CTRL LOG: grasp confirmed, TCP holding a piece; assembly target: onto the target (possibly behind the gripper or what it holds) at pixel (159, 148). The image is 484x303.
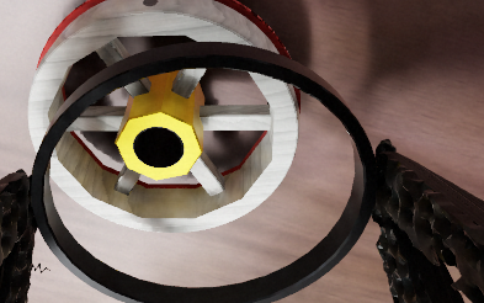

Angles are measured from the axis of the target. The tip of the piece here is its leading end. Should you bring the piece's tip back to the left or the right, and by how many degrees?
The right, 5°
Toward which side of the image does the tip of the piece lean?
Left
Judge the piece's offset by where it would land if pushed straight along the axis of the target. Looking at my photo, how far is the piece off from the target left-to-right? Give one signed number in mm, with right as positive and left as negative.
+11 mm
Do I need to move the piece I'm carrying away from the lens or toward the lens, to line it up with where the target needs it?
I need to move it toward the lens.
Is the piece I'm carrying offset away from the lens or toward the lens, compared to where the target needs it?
It's offset away from the lens.
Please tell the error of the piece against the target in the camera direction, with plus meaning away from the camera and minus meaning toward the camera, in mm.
+4 mm
